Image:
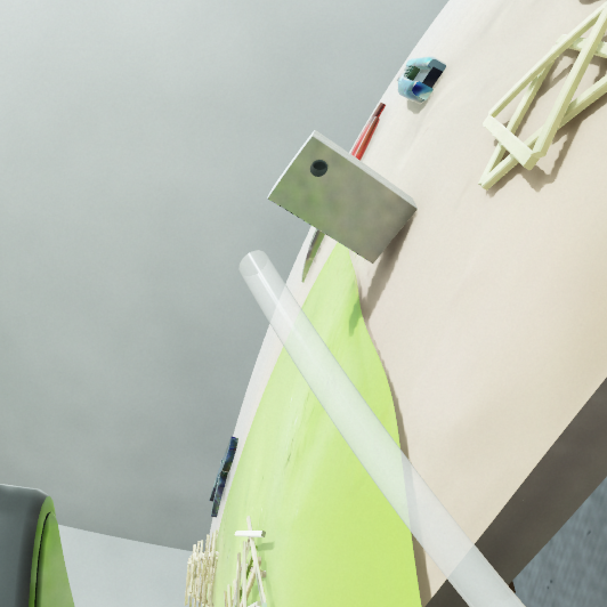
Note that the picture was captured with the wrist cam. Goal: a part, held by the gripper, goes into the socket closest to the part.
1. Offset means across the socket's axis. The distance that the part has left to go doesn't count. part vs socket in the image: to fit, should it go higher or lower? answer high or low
low
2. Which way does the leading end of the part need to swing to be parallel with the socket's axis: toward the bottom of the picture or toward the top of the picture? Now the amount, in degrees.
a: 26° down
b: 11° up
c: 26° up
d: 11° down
a
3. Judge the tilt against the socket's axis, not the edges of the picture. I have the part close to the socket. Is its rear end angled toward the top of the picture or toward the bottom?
Bottom
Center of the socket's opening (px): (318, 168)
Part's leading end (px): (253, 263)
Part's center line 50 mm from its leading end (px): (354, 419)
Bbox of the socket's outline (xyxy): [310, 159, 327, 176]
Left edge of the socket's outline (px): (310, 170)
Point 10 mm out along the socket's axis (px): (317, 172)
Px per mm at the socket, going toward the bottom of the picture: 2.1
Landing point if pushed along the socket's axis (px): (295, 162)
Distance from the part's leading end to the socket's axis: 11 mm
